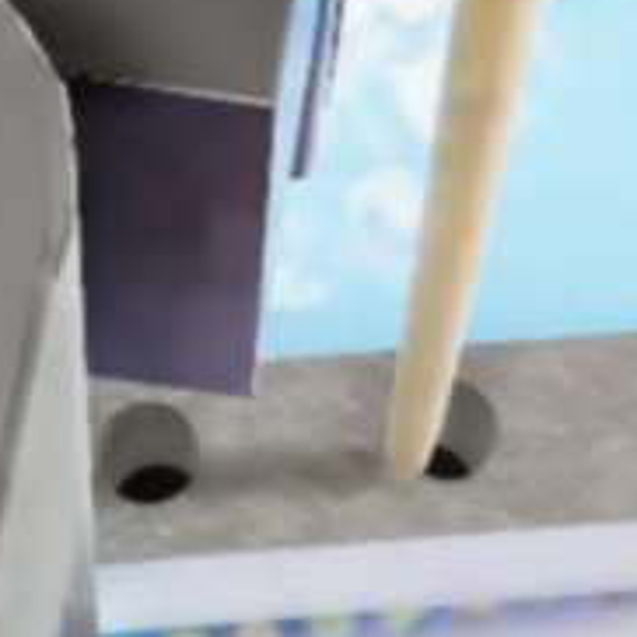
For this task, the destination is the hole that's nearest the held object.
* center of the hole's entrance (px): (447, 428)
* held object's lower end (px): (406, 461)
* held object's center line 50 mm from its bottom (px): (440, 272)
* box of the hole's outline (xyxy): [396, 378, 498, 480]
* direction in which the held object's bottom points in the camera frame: [-0.02, 0.51, 0.86]
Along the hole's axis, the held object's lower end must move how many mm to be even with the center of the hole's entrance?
Unclear from nearly end-on: probably 0 to 7 mm. A side view would settle it.
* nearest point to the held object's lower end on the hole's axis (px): (448, 425)
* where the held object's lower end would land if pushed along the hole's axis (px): (405, 464)
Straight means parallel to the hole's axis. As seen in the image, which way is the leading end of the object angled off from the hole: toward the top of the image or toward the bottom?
bottom
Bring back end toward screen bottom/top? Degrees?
Toward screen bottom, 7°
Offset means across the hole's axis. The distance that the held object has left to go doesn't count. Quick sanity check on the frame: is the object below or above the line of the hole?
Below
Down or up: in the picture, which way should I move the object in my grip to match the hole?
up
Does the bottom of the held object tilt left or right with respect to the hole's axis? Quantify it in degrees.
0°
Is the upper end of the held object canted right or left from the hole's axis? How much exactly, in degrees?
0°
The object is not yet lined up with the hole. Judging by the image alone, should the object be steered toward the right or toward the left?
Toward the right
